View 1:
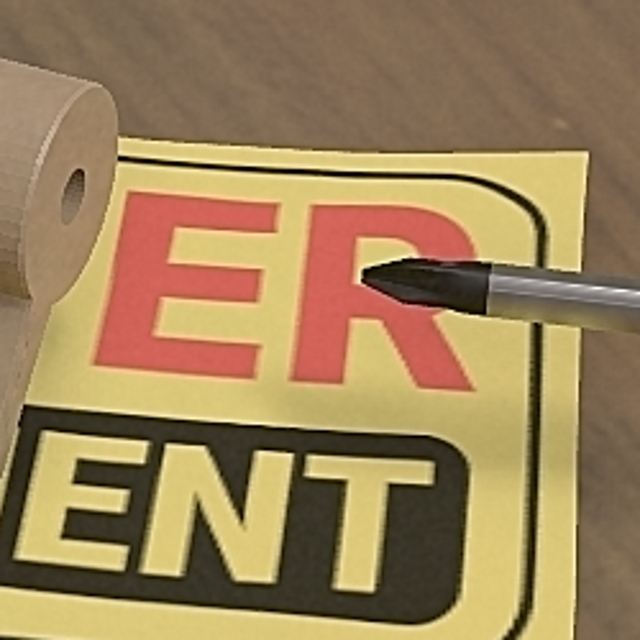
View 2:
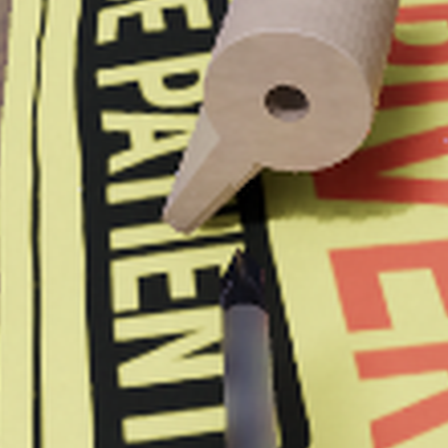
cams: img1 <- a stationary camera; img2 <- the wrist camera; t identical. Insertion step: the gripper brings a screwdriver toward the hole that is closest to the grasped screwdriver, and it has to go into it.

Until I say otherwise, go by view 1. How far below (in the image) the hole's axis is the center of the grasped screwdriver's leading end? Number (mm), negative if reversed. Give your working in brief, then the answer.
Leading end at (361, 275), hole at (72, 196)
Gap along the axis ≈ 34.7 mm
Pushed straight in, it lands at (71, 197)
Its miss has a component of 0.5 px toward the bottom of the picture
Scale that way ≈ 8.92 px/mm
Offset = 0.5 / 8.92 = 0.1 mm
Answer: 0.1
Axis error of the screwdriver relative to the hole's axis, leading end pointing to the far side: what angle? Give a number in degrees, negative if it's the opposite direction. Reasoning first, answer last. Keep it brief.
If it were straight, the screwdriver would be seen about 76° from end-on
It's seen about 86° from end-on
Its tail end leans 86 - 76 = 10° to the far side, so its leading end points to the near side
Answer: -10
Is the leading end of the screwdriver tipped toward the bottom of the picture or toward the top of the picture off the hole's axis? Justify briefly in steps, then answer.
Leading end at (361, 275)
20 mm back along its center line: (544, 296)
If it were straight, that would be at (535, 322)
The difference has a component of 27.7 px toward the top of the picture
At about 9.25 px/mm, that's 27.7 / 9.25 = 3.0 mm
Its tail end leans asin(3.0 / 20) = 9° that way, so its leading end points toward the bottom of the picture
Answer: Down
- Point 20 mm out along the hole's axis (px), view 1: (237, 241)
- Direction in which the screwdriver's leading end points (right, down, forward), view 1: [-0.99, -0.11, 0.10]
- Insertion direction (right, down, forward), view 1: [-0.93, -0.25, 0.27]
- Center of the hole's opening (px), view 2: (286, 103)
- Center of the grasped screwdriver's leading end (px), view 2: (240, 252)
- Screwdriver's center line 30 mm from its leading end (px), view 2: (249, 410)
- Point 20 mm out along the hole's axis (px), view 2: (262, 185)
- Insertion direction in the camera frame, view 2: [0.24, -0.62, 0.75]
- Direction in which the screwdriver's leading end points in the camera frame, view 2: [0.02, -0.61, 0.79]
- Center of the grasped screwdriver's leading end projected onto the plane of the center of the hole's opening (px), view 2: (284, 102)
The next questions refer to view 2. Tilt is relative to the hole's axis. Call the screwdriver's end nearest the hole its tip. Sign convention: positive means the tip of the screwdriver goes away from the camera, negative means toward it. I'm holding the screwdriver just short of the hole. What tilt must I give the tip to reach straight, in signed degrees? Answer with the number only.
-4
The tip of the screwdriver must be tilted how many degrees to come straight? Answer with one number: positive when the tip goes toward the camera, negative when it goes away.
+4°
